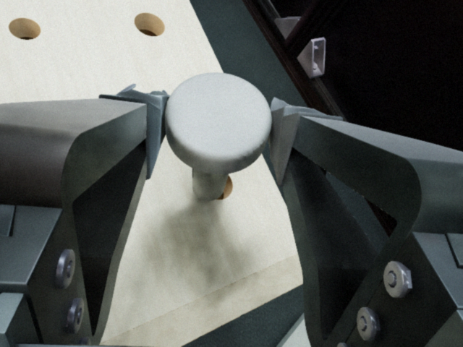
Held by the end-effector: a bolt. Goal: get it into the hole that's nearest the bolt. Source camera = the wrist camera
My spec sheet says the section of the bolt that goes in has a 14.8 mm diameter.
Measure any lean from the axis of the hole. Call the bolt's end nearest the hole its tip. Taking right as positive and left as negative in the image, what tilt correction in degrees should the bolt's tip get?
-14.3°
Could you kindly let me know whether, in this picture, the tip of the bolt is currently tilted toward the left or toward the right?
The tip is tilted toward the right.
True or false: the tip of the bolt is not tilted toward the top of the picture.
True
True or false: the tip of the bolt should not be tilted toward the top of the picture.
False
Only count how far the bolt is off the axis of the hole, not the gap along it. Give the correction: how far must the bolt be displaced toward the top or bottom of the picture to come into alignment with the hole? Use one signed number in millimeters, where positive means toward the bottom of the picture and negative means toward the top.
-2.9 mm
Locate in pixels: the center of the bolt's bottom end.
[208, 186]
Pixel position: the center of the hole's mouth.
[217, 183]
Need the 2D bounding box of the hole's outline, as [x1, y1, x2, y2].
[200, 168, 232, 199]
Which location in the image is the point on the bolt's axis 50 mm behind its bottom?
[218, 120]
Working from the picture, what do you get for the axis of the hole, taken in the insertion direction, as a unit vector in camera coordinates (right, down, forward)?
[-0.37, 0.40, 0.84]
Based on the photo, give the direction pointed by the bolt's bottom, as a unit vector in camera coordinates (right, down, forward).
[-0.12, 0.46, 0.88]
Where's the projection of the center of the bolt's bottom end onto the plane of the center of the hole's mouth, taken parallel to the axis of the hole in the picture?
[206, 188]
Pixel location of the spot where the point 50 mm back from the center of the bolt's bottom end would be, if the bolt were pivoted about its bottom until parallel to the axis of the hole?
[255, 130]
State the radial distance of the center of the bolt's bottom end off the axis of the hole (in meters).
0.0057 m
